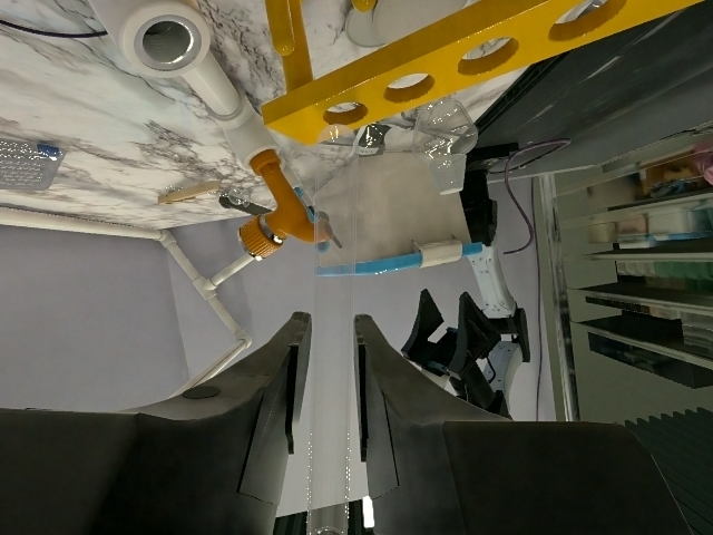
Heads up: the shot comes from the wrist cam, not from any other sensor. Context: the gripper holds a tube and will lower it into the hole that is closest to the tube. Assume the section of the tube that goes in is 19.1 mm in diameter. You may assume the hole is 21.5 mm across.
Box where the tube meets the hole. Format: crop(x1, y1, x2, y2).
crop(210, 0, 470, 260)
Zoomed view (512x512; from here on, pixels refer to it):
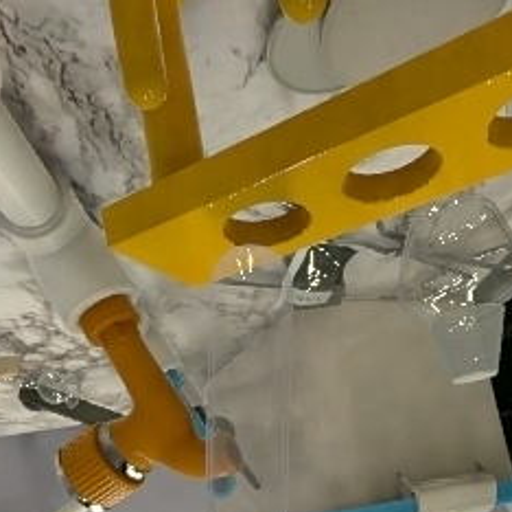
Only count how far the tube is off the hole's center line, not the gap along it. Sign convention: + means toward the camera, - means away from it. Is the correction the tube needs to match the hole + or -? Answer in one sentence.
The correction is -.
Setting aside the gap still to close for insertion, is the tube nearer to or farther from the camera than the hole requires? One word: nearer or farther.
nearer
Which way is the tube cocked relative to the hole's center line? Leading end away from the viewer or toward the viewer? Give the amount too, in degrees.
0°
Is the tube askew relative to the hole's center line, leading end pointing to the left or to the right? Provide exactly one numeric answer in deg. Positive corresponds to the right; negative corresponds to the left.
11
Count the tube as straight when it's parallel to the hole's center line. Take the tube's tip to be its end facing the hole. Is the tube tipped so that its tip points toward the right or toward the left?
Its tip points toward the right.
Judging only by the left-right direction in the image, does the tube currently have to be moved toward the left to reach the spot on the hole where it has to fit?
No
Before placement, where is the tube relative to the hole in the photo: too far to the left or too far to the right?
It's too far to the left.
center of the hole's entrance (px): (267, 226)
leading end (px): (252, 248)
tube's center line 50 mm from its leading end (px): (247, 461)
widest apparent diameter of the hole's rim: 90 px
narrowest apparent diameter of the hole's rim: 42 px
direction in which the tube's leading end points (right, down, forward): [0.03, -1.00, -0.03]
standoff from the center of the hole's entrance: 7.7 mm
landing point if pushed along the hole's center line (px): (247, 215)
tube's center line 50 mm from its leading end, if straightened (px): (286, 459)
